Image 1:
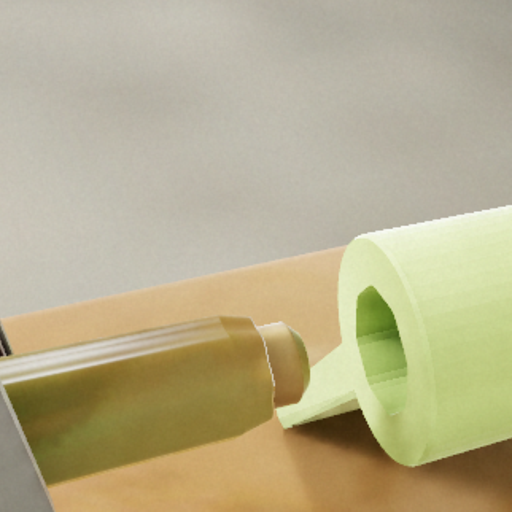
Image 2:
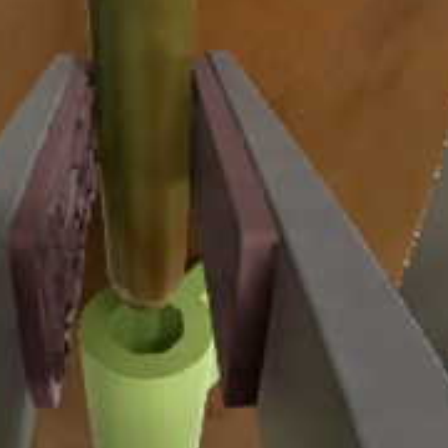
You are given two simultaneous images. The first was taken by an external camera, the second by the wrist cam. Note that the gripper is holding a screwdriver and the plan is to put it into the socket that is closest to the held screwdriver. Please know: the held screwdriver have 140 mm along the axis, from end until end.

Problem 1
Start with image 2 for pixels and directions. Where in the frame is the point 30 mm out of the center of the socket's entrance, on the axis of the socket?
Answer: (146, 220)
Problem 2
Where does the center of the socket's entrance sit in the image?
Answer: (146, 324)
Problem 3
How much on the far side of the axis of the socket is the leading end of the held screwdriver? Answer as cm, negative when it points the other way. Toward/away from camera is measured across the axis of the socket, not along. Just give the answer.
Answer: -0.16
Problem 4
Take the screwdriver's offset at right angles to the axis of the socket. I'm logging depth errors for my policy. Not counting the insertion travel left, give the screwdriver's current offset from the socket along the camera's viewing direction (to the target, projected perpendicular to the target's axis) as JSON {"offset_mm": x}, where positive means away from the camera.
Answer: {"offset_mm": -1.6}
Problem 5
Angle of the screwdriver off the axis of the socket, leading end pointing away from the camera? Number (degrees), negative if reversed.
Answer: 1
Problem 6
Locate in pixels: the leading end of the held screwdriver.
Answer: (146, 297)
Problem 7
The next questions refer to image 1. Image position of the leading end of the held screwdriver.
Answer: (300, 360)
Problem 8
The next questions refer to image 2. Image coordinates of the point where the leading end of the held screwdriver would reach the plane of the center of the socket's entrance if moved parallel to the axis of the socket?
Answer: (146, 330)
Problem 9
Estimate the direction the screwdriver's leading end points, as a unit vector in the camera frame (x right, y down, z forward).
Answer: [0.04, 0.82, 0.57]
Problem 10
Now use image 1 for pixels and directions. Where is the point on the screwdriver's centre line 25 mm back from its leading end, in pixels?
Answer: (90, 408)
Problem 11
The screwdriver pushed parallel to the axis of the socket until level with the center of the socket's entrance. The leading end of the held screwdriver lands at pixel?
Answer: (381, 340)
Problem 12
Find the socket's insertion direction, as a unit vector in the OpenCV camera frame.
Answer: [0.90, -0.16, 0.41]
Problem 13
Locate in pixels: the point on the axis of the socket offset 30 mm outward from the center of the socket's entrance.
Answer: (142, 408)
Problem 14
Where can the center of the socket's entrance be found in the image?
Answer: (380, 350)
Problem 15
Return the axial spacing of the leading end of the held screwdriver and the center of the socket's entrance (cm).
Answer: 1.08 cm
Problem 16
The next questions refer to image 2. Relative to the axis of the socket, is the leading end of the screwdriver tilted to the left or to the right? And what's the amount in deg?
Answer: right, 1 degree
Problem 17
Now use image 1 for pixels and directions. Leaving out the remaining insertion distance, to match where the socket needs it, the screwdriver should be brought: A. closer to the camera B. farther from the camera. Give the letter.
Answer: B
